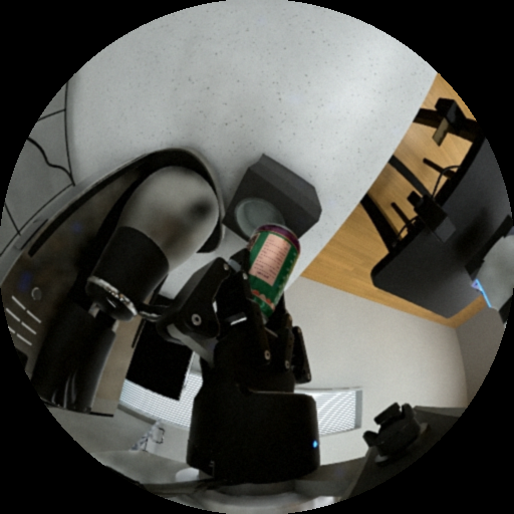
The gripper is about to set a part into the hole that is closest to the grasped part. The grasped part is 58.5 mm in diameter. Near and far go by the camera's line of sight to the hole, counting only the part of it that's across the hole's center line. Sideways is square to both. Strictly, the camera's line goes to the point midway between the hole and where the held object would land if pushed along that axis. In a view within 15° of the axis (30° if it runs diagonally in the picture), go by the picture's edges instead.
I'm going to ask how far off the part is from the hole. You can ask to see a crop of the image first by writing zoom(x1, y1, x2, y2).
zoom(190, 180, 350, 340)
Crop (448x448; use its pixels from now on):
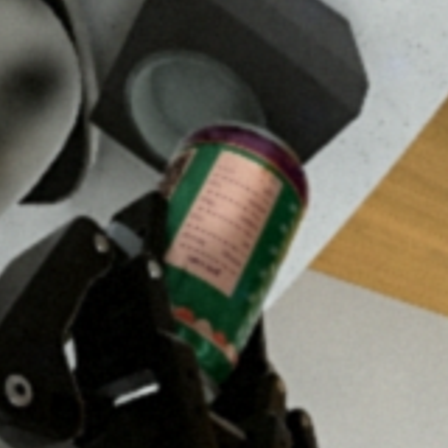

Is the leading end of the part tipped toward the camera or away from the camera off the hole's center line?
toward

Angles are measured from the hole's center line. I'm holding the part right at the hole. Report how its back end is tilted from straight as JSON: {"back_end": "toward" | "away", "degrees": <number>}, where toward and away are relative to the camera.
{"back_end": "away", "degrees": 7}

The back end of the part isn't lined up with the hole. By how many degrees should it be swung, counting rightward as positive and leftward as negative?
-3°

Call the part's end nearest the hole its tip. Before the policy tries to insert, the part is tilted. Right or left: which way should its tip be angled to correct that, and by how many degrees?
Right, 3 degrees

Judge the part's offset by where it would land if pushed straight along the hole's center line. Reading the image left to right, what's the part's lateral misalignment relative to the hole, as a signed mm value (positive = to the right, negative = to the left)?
+31 mm
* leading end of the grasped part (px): (247, 167)
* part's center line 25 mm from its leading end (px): (224, 213)
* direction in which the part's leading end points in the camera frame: [0.42, -0.75, 0.51]
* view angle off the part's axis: 52 deg
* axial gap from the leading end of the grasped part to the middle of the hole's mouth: 10 mm
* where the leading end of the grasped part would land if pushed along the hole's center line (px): (255, 153)
